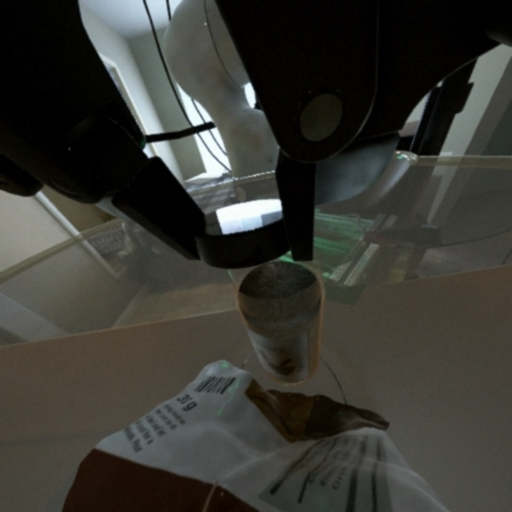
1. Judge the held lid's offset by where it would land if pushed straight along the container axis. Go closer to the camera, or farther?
Closer.
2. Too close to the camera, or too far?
Too far.
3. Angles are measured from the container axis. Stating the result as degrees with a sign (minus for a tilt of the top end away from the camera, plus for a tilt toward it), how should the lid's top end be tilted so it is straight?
+5°
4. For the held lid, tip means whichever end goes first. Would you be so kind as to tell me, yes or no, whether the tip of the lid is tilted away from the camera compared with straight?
No
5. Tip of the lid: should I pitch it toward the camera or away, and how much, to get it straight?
Away, 5°
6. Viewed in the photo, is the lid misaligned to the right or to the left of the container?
Left
